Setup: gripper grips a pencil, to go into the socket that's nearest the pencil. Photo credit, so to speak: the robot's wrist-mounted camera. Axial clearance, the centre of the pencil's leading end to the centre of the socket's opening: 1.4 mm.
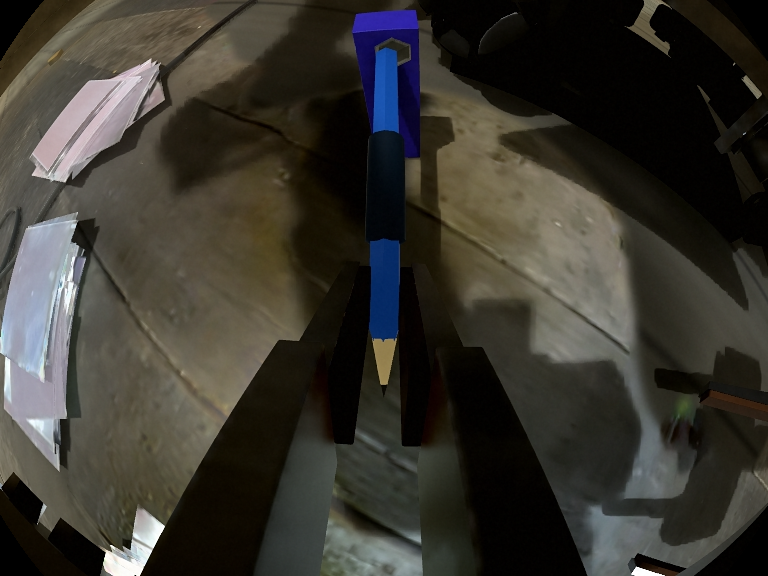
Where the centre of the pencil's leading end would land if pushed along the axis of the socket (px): (386, 54)
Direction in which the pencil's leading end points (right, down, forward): [0.01, -0.99, 0.13]
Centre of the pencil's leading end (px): (386, 55)
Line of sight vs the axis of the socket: 30 degrees
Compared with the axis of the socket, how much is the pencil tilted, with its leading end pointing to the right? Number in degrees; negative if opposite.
0
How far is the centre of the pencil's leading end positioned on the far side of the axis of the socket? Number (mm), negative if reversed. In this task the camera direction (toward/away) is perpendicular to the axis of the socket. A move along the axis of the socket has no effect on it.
+0.6
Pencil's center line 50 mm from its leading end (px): (386, 152)
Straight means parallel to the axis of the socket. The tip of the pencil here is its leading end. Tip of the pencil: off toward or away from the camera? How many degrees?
Toward, 9°
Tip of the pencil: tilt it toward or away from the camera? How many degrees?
Away, 9°
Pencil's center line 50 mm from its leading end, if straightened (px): (384, 138)
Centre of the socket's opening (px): (393, 53)
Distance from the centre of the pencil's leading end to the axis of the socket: 2.6 mm
